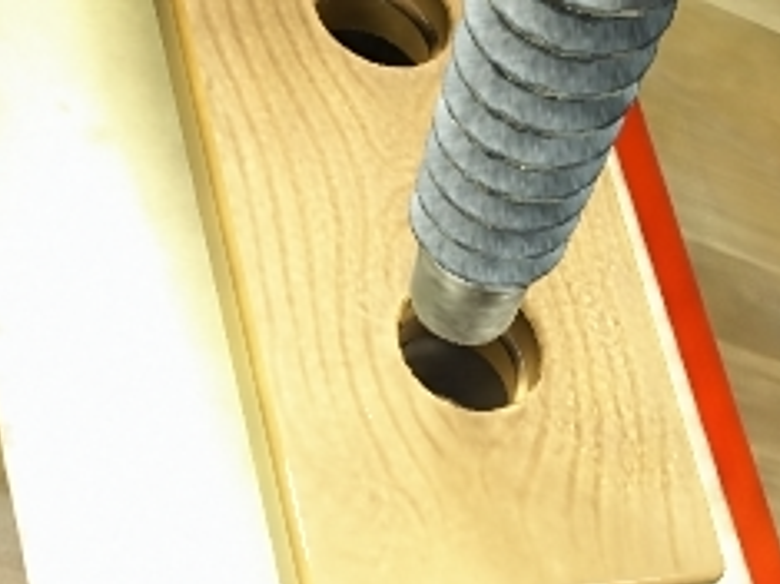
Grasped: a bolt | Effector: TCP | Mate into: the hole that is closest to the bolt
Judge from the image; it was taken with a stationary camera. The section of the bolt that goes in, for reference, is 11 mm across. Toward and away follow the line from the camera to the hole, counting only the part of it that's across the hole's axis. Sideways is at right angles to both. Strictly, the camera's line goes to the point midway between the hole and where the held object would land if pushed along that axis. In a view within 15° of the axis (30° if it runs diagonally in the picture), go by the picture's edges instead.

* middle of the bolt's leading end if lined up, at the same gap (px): (517, 244)
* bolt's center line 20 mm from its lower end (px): (545, 66)
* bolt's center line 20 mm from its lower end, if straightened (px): (555, 82)
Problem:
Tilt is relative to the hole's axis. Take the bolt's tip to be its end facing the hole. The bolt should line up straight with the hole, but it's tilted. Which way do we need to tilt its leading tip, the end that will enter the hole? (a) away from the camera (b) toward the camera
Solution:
a
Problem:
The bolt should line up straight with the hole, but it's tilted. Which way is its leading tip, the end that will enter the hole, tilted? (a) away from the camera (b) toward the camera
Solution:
b
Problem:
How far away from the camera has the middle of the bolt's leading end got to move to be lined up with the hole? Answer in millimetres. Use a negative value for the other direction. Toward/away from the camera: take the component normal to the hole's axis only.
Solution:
7.7
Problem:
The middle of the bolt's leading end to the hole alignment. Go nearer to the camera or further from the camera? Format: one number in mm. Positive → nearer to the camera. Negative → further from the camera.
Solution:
-7.7
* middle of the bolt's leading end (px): (460, 303)
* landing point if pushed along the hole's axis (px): (419, 396)
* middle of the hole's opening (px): (471, 342)
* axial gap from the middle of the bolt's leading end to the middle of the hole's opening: 12.4 mm
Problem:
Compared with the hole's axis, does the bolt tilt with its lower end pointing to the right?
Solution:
yes
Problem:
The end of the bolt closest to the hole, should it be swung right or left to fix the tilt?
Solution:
It should be swung left.
